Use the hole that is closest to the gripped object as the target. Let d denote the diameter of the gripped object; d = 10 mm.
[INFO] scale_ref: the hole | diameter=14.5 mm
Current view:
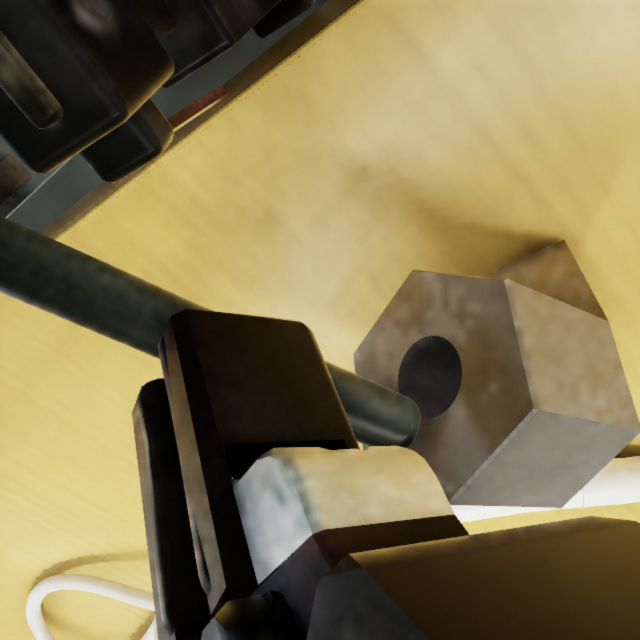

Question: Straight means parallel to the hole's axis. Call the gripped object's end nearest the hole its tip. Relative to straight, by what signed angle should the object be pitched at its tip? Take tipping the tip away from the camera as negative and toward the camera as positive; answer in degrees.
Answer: -22°

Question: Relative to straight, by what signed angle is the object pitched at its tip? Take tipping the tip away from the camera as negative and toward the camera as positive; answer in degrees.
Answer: +22°

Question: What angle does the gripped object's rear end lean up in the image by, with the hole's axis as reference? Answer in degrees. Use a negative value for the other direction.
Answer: 13

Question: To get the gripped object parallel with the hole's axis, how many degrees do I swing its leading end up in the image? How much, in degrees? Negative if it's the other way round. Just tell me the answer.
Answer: 13

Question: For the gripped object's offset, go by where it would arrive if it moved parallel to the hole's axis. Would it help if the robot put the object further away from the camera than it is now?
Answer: Yes

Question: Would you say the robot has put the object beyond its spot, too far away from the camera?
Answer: No

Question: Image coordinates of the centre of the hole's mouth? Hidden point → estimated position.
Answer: (428, 376)

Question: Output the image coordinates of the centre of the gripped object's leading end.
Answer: (411, 431)

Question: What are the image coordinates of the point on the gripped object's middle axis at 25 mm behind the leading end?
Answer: (275, 372)

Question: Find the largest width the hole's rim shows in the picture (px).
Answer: 83

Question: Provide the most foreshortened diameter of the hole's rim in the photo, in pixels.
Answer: 63

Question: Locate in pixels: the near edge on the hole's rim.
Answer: (461, 380)

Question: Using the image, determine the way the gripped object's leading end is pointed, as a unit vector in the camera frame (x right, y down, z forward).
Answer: [0.89, 0.41, 0.21]

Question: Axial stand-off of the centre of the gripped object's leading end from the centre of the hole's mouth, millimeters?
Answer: 3.5 mm

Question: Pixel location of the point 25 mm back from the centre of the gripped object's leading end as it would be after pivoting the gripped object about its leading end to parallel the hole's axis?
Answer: (289, 415)

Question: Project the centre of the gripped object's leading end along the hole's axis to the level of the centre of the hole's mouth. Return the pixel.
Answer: (425, 433)

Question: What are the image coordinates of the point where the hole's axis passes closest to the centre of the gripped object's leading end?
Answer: (414, 373)
